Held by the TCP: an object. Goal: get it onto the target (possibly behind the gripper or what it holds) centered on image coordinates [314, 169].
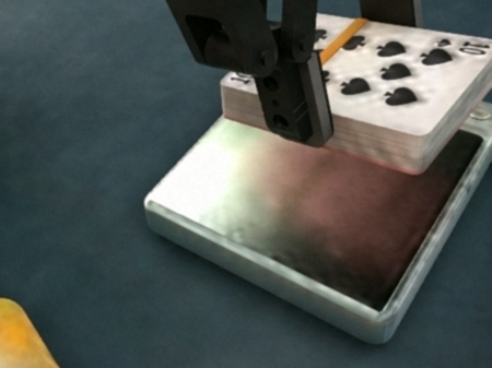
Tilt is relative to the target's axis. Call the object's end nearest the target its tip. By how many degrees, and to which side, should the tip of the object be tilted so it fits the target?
10° to the left
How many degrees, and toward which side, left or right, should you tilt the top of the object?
10 degrees, right
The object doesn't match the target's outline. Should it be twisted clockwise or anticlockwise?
anticlockwise
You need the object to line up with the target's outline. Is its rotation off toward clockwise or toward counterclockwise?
It's off toward clockwise.
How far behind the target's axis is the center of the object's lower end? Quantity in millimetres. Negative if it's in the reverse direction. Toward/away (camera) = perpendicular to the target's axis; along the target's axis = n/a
15.5
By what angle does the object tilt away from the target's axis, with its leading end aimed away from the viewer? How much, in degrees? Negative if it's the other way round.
-5
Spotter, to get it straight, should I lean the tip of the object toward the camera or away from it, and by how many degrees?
Away from the camera, 5°
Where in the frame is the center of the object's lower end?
(350,100)
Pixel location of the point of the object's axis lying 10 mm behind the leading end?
(347,78)
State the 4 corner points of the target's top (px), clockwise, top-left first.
(271,66), (485,136), (377,317), (144,201)
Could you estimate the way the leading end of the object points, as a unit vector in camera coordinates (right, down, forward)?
[0.29, 0.77, 0.57]
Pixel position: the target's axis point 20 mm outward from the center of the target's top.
(316,132)
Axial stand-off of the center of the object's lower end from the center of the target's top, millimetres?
23.9 mm
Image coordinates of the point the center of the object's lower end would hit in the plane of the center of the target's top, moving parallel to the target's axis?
(346,144)
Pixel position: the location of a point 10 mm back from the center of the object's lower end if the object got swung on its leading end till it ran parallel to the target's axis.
(352,80)
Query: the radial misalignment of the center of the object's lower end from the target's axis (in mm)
19.5
